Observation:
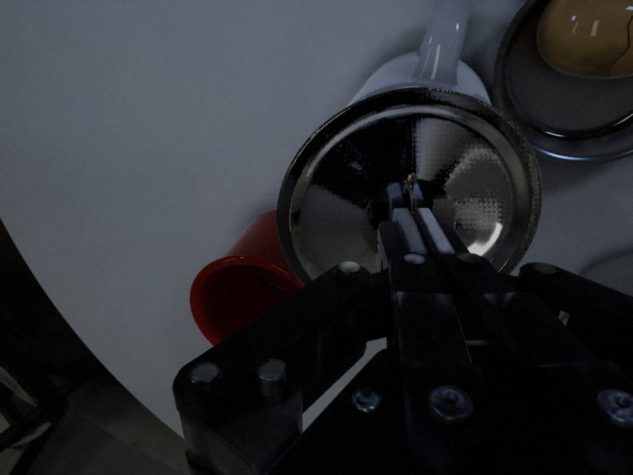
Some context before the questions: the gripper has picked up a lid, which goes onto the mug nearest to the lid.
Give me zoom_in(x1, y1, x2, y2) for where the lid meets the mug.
zoom_in(240, 20, 610, 390)
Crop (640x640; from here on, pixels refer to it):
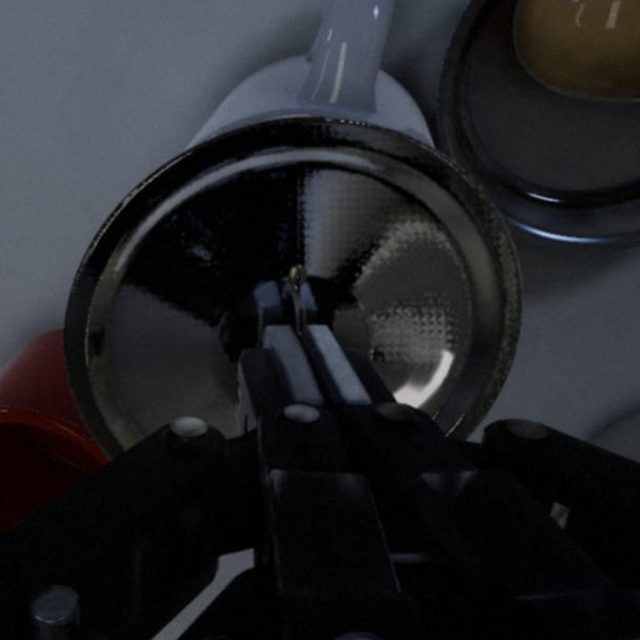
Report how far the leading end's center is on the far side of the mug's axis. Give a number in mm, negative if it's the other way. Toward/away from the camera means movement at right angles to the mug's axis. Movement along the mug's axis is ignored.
3.7
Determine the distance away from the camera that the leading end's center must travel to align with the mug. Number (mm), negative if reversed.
-3.7
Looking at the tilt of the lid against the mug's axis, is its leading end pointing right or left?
Left
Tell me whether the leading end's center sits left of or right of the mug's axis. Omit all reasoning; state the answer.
Right
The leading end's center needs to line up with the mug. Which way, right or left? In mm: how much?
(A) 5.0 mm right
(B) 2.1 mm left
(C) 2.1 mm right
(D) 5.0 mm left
B
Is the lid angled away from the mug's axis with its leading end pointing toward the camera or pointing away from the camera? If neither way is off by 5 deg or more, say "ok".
ok
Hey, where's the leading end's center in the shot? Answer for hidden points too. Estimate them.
(288, 342)
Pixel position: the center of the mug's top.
(291, 277)
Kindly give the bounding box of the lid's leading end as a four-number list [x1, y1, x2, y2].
[100, 153, 481, 490]
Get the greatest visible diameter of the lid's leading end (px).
387
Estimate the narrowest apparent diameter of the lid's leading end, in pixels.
331
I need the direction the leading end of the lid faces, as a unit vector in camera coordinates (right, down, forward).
[0.01, -0.50, 0.87]
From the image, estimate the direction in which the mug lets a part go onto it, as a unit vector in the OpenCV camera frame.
[0.25, -0.49, 0.84]
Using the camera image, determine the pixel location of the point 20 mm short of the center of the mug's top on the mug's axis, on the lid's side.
(284, 310)
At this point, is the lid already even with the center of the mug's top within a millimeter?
No
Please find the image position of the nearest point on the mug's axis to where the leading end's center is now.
(281, 326)
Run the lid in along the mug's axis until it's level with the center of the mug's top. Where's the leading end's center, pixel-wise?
(296, 292)
